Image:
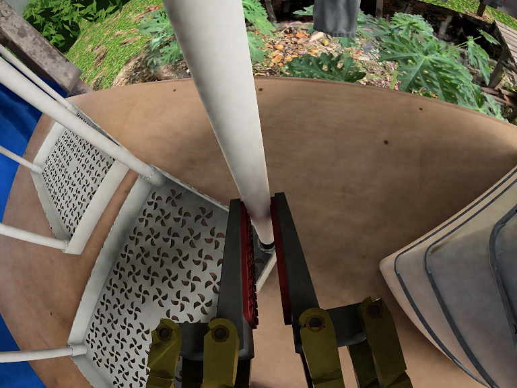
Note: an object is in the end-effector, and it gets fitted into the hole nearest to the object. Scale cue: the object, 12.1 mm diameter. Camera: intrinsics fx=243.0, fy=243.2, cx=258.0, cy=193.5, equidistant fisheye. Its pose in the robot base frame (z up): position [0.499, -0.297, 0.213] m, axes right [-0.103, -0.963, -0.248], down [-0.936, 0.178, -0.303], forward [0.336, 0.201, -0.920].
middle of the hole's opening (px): (267, 241)
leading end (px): (267, 236)
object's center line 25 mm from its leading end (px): (265, 228)
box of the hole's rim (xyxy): [259, 233, 274, 249]
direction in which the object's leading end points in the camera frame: [0.09, 0.38, 0.92]
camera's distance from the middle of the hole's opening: 19.1 cm

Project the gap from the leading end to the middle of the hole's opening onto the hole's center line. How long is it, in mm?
Can't tell exactly when looking along the axis: about 0 to 18 mm. A look from the side would help.
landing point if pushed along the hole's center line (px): (268, 237)
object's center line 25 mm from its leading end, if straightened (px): (259, 231)

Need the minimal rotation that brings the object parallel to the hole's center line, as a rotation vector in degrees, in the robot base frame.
[-9, -3, 0]

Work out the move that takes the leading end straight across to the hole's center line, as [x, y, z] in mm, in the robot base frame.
[-3.3, 1.3, 0.0]

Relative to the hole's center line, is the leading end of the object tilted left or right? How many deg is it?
9 degrees left

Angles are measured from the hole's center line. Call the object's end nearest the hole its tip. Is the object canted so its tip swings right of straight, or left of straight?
Left

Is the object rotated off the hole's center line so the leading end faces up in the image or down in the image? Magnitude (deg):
4 degrees down

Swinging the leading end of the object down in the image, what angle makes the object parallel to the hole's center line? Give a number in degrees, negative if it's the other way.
-4

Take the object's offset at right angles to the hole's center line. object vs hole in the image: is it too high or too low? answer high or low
high
